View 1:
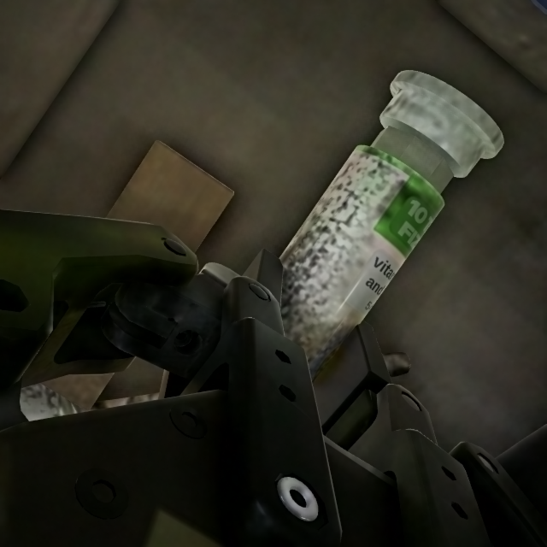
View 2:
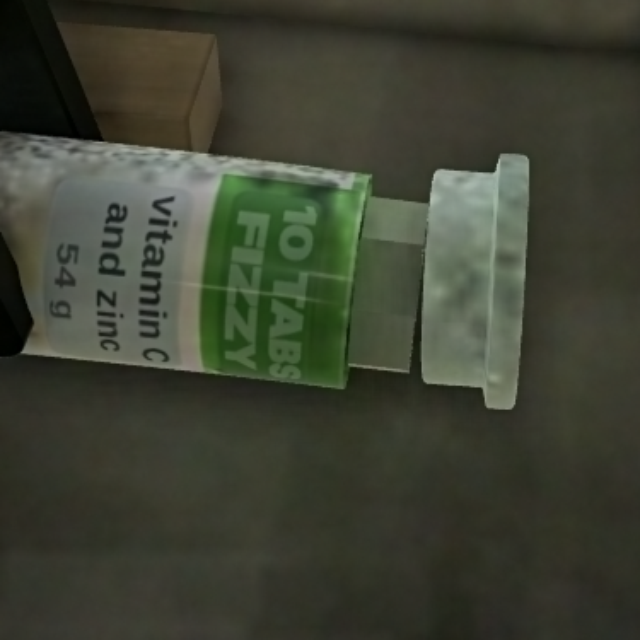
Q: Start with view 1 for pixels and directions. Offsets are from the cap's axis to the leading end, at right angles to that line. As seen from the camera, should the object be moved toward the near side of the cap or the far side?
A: near
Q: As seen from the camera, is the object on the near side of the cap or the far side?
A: far
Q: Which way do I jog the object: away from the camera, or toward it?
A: toward
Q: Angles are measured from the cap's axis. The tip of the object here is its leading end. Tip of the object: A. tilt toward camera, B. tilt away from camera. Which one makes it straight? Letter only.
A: A
